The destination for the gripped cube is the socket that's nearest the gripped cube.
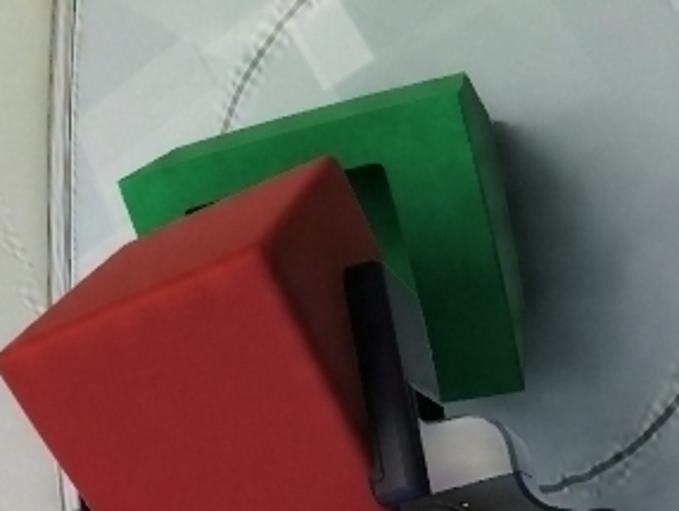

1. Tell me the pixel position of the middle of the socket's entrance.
x=308, y=285
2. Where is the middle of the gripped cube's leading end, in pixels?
x=278, y=309
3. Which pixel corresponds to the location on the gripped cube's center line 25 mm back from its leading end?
x=241, y=371
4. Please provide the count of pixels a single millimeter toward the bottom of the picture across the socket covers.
3.7
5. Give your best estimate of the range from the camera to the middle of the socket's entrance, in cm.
17.9 cm
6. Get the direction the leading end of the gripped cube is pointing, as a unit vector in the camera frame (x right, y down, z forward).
[0.21, -0.44, 0.87]
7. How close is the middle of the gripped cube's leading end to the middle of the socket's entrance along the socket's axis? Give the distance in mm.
32.4 mm
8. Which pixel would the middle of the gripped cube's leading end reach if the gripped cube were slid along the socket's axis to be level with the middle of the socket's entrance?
x=314, y=253
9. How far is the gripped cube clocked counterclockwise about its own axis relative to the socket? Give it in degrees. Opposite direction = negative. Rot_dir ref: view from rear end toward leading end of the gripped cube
9
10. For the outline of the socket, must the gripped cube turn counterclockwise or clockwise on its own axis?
clockwise
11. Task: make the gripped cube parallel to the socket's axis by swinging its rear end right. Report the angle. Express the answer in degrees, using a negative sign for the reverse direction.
-1
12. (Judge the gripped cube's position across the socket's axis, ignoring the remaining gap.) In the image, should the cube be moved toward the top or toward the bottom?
Bottom
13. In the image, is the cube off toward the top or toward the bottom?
Top
